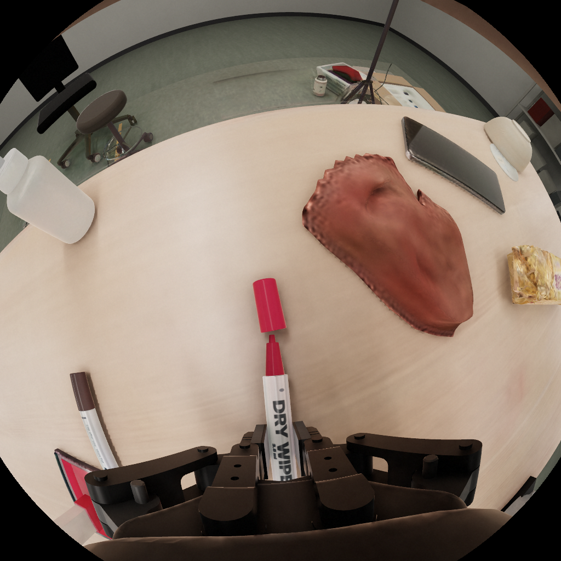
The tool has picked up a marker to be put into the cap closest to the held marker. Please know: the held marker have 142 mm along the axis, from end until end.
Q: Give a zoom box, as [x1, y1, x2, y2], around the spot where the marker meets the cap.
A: [220, 290, 320, 390]
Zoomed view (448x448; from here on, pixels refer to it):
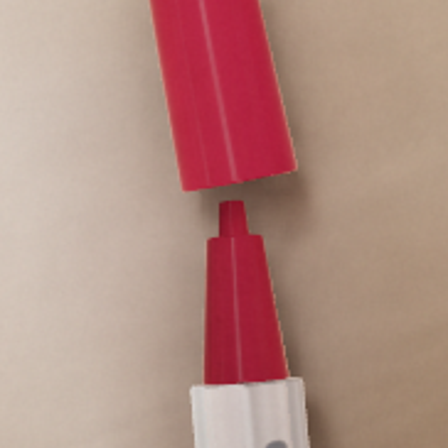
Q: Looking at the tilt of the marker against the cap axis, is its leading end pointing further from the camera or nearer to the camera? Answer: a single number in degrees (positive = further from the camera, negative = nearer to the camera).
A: +10
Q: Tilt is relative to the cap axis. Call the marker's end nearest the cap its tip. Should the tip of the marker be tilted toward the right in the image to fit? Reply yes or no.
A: no
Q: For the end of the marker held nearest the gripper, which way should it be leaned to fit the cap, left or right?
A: right
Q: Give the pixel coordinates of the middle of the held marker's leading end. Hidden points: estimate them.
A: [231, 202]
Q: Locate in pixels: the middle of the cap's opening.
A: [240, 181]
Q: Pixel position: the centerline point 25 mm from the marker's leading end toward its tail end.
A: [246, 377]
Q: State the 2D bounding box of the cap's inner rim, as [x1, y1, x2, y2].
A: [190, 171, 290, 191]
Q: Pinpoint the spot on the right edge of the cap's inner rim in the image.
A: [290, 171]
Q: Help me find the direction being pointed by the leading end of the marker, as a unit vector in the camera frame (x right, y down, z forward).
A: [-0.09, -0.93, 0.37]
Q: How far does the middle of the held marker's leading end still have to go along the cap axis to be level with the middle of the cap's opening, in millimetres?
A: 2.6 mm
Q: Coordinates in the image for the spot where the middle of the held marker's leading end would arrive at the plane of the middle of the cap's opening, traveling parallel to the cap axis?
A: [227, 184]
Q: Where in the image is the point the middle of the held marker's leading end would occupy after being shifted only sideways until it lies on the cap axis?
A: [243, 199]
